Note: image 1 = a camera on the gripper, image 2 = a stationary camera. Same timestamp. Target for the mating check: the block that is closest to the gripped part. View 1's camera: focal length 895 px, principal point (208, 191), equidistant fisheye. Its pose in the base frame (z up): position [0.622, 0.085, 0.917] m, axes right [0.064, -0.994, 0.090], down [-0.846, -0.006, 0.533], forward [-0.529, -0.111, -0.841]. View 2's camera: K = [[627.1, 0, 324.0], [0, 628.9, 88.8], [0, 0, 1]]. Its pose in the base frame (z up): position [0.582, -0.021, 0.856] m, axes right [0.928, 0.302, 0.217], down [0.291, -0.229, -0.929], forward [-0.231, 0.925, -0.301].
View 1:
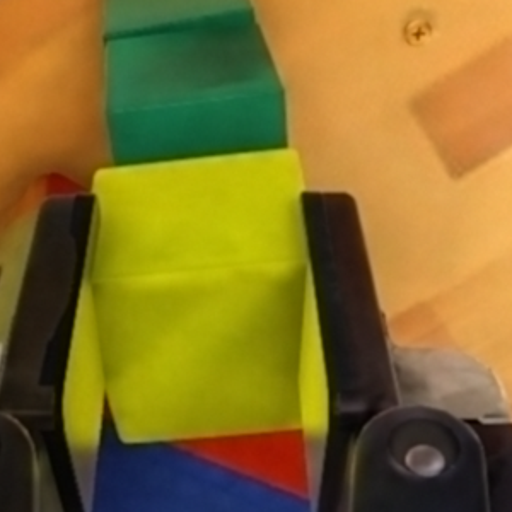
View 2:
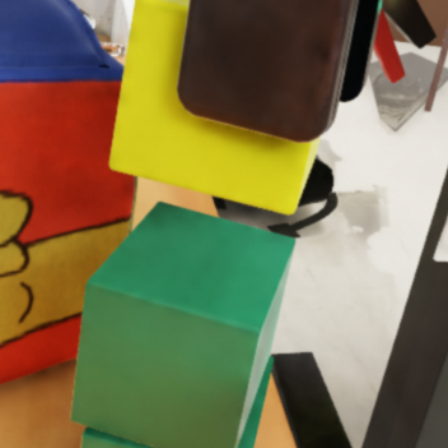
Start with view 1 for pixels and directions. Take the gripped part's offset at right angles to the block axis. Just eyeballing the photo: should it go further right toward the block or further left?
It should go further right.
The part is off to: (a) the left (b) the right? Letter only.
a
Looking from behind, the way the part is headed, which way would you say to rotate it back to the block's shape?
Clockwise.
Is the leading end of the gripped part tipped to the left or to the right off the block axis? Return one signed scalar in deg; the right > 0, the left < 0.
5
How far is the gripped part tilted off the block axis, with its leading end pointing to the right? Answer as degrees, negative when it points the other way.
5
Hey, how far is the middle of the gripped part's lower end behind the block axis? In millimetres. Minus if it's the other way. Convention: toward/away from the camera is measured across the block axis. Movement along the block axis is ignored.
-1
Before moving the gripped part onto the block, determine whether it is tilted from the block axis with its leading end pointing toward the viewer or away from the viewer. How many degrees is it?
0°
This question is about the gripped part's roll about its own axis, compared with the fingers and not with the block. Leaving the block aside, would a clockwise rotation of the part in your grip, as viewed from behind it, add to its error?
No
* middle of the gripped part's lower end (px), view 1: (208, 238)
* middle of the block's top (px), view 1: (203, 177)
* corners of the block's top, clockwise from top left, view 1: (103, 111), (286, 88), (294, 237), (128, 258)
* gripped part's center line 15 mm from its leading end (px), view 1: (208, 303)
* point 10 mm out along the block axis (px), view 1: (209, 210)
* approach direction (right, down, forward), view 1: [-0.09, -0.53, 0.84]
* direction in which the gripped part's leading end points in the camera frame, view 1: [0.00, -0.55, 0.84]
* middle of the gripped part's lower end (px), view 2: (223, 164)
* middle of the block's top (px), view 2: (202, 256)
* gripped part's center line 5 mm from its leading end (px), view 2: (229, 136)
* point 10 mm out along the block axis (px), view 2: (211, 207)
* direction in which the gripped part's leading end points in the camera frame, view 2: [-0.23, 0.95, 0.21]
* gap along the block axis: 18 mm
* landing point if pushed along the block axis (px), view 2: (206, 254)
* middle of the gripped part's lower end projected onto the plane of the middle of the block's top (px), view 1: (198, 175)
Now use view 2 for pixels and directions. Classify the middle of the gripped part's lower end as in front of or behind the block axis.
behind
